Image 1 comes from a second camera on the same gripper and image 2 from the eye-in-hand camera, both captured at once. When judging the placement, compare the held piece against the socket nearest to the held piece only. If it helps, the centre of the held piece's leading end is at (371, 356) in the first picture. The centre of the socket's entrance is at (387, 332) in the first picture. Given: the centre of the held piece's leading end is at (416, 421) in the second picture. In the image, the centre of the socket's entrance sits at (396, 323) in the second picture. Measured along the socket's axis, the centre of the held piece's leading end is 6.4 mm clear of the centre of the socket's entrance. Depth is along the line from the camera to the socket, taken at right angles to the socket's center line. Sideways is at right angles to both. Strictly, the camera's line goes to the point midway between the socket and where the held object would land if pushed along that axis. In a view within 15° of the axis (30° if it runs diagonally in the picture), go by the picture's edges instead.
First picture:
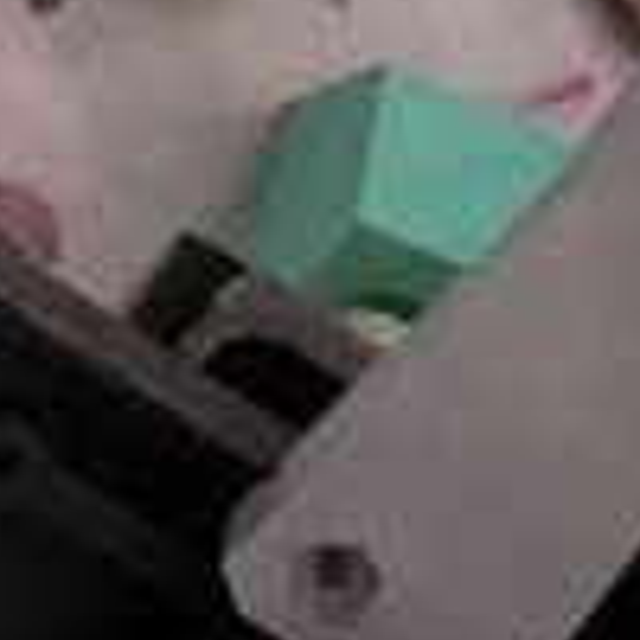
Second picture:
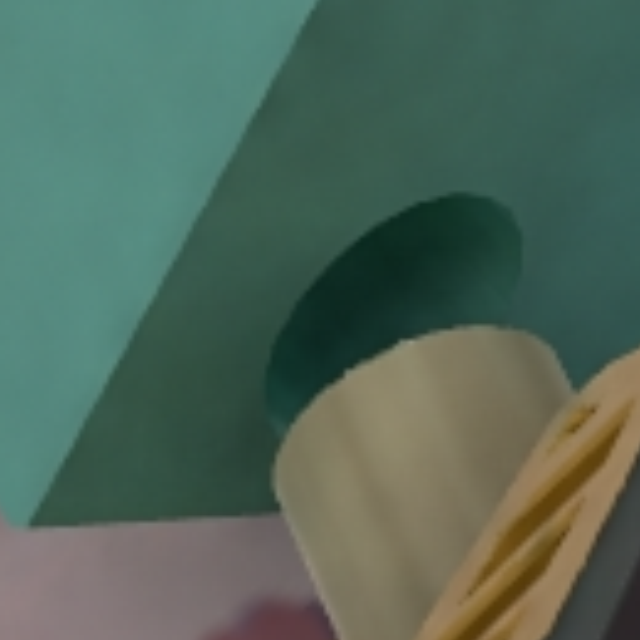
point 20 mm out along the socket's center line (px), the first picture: (369, 450)
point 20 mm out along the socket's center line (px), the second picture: (596, 532)
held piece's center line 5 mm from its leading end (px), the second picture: (447, 487)
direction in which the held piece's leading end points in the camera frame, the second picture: [-0.41, -0.68, 0.60]
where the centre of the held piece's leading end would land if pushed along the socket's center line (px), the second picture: (355, 357)
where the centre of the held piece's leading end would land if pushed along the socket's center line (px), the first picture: (376, 320)
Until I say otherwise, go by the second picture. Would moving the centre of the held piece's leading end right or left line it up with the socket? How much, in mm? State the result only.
3.3 mm right
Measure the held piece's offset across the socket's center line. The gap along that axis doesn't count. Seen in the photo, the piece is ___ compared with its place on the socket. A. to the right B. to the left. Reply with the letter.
B
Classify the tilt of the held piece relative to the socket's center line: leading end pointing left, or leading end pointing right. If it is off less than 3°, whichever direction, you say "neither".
right
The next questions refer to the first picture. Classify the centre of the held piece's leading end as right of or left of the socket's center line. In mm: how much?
1.7 mm left
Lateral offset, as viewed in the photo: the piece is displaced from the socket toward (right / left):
Left
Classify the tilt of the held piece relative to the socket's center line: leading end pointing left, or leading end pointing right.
right
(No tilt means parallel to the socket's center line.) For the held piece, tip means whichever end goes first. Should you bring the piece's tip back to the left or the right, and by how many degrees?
The left, 9°
